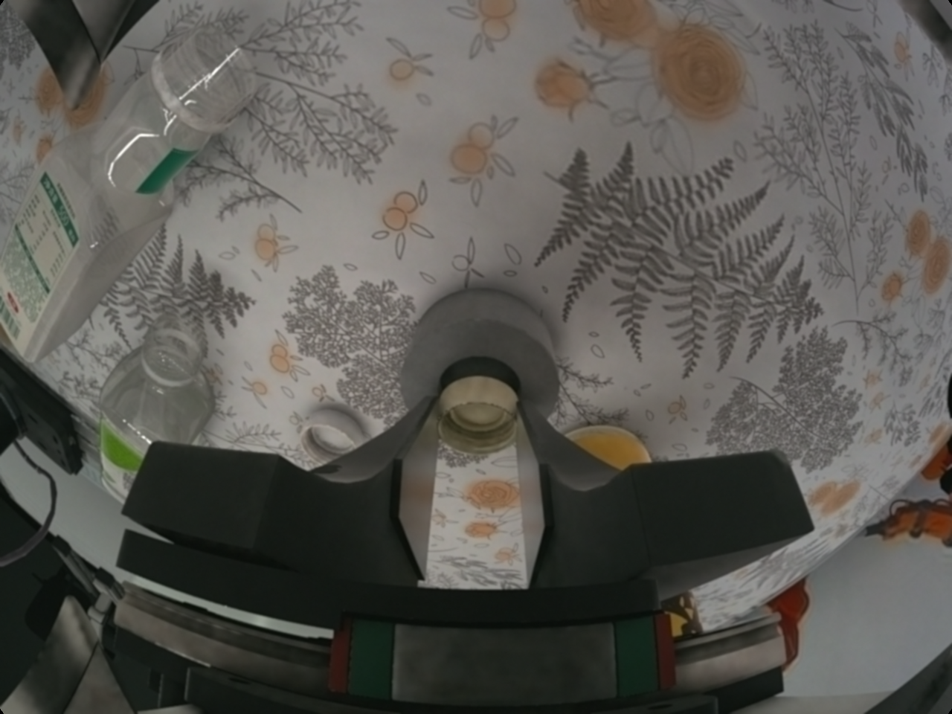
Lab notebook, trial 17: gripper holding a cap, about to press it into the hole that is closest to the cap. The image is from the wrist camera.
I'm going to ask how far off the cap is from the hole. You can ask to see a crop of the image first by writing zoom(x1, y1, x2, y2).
zoom(420, 320, 590, 490)
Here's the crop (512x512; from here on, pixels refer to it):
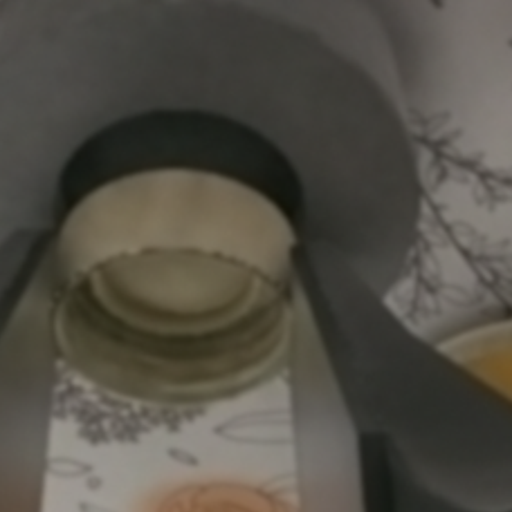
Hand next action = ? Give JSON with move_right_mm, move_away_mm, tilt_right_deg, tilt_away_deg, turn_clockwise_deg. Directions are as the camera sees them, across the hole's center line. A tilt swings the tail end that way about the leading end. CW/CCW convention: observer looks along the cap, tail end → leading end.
{"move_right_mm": -0.1, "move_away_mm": -3.0, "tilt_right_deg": -1, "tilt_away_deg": -8, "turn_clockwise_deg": 0}
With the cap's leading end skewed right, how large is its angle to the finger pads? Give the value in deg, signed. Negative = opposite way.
0
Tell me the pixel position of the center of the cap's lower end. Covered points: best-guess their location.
(177, 254)
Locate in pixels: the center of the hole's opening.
(179, 216)
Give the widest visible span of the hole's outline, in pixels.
254
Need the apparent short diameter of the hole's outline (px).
202
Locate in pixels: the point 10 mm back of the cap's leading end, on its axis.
(175, 314)
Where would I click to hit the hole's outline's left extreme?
(52, 209)
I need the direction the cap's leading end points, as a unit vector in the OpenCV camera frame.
[0.03, -0.64, 0.76]
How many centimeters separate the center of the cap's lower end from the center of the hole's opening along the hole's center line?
0.42 cm
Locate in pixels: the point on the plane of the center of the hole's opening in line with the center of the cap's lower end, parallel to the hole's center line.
(178, 234)
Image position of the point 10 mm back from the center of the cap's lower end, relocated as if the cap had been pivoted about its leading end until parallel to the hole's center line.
(174, 306)
